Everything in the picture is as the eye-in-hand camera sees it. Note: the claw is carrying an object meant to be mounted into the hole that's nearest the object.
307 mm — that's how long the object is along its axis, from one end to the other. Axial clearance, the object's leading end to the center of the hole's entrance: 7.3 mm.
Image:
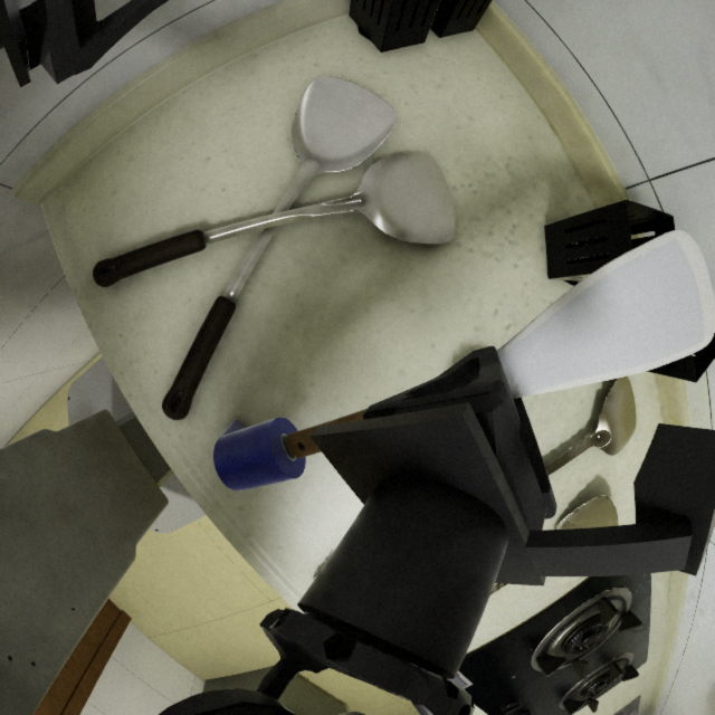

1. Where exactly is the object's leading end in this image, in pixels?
x=290, y=447
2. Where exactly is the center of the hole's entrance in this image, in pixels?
x=288, y=447
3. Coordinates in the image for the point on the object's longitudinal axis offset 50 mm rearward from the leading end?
x=341, y=431
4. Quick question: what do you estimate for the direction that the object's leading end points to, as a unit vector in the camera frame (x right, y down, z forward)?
[-0.81, 0.36, 0.47]
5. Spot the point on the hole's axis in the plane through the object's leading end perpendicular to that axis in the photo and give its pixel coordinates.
x=296, y=445
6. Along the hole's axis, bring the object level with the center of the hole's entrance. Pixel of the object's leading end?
x=283, y=449
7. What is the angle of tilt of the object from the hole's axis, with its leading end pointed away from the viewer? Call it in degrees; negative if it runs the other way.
13
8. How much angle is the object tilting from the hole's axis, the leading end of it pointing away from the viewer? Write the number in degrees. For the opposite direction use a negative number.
13
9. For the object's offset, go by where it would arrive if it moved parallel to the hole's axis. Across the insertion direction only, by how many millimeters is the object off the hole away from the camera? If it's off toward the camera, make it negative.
-9 mm
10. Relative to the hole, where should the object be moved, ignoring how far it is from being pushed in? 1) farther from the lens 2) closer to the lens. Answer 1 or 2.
1
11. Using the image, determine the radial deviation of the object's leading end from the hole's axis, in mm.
9 mm
